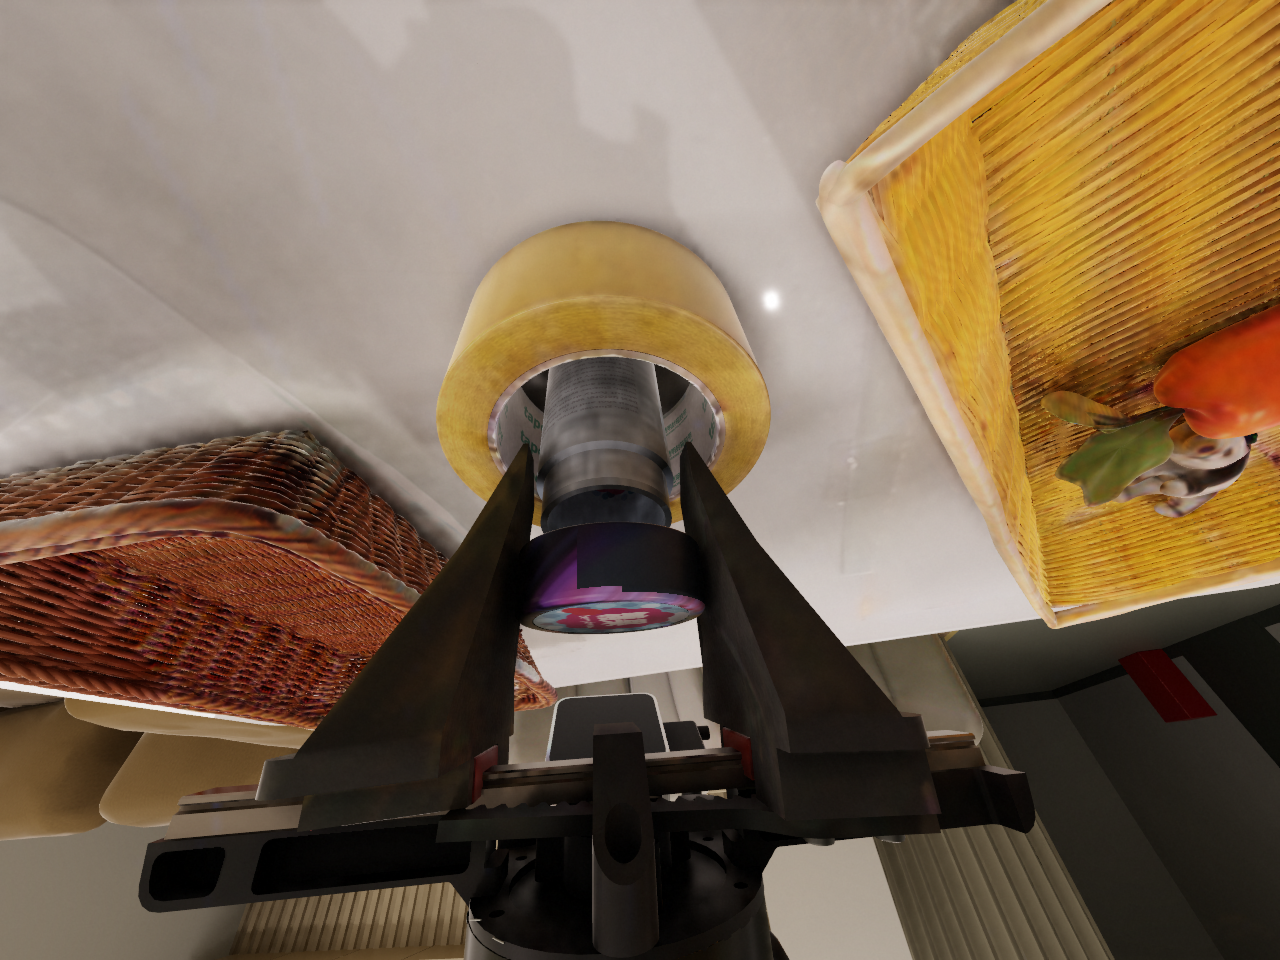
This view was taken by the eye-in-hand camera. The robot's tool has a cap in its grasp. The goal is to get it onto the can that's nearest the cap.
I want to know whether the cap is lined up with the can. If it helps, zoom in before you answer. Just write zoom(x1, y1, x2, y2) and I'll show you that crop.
zoom(460, 450, 720, 710)
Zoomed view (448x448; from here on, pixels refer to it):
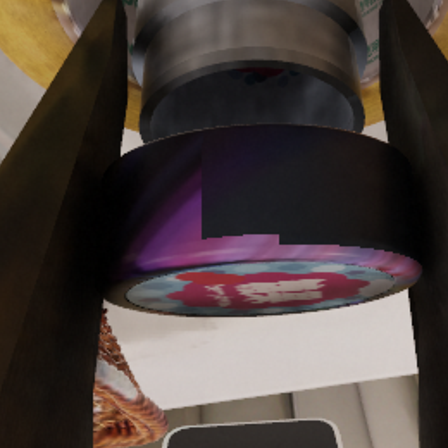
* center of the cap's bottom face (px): (259, 182)
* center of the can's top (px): (253, 129)
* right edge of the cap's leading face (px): (409, 176)
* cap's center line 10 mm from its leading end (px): (261, 244)
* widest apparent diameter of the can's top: 227 px
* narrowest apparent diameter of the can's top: 124 px
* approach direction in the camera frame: [-0.08, -0.78, 0.62]
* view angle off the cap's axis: 71 deg
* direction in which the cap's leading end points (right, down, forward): [-0.06, -0.87, 0.48]
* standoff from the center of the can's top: 12.6 mm
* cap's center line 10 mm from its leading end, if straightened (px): (261, 240)
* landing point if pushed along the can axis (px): (257, 117)
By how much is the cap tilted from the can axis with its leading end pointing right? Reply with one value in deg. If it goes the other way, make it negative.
0
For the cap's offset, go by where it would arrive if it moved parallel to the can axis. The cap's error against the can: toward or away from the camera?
Toward
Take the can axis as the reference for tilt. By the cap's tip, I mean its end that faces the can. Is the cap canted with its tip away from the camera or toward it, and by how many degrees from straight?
Tip toward the camera, 10°
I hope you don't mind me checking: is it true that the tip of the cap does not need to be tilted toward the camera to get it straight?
Yes
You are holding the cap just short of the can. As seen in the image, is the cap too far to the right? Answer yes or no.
Yes
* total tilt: 10 deg
